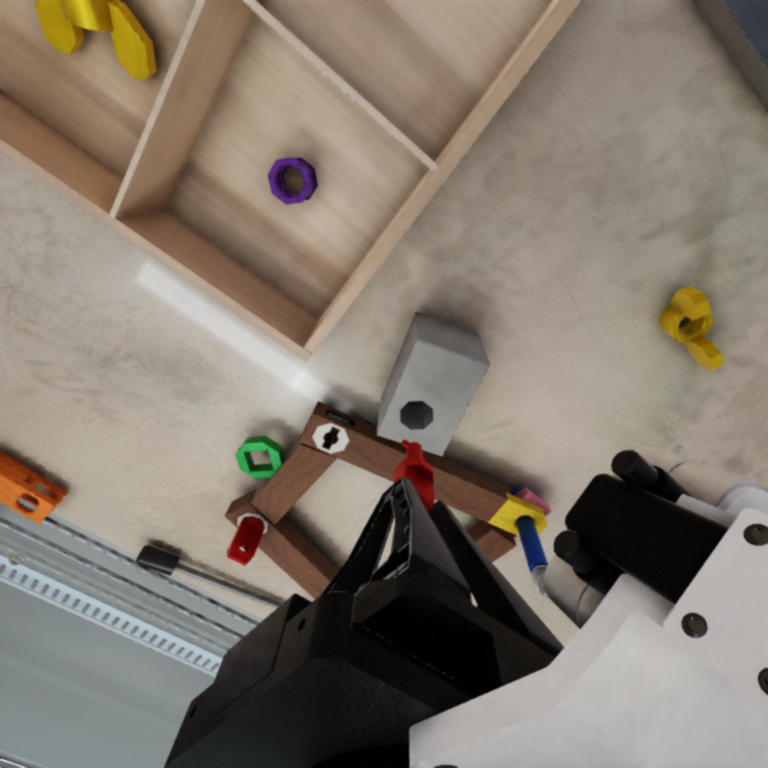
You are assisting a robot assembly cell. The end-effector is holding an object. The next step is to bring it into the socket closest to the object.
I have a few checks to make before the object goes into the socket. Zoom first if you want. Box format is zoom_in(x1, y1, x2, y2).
zoom_in(340, 370, 480, 510)
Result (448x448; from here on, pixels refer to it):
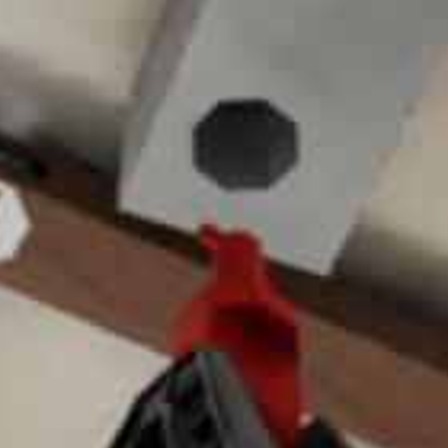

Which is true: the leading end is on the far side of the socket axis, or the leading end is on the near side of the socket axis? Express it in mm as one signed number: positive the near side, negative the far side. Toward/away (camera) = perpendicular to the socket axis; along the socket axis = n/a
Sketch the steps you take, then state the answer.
Leading end at [237, 245], socket at [244, 145]
Gap along the axis ≈ 27.9 mm
Pushed straight in, it lands at [236, 153]
Its miss has a component of 7.8 px to the far side
Scale that way ≈ 4.69 px/mm
Offset = 7.8 / 4.69 = 1.7 mm
Answer: -1.7
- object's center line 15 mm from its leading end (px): [237, 303]
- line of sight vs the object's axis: 36 degrees
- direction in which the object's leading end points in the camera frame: [0.07, -0.46, 0.88]
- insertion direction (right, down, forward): [0.05, -0.47, 0.88]
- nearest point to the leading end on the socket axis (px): [247, 237]
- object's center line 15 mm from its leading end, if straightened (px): [238, 303]
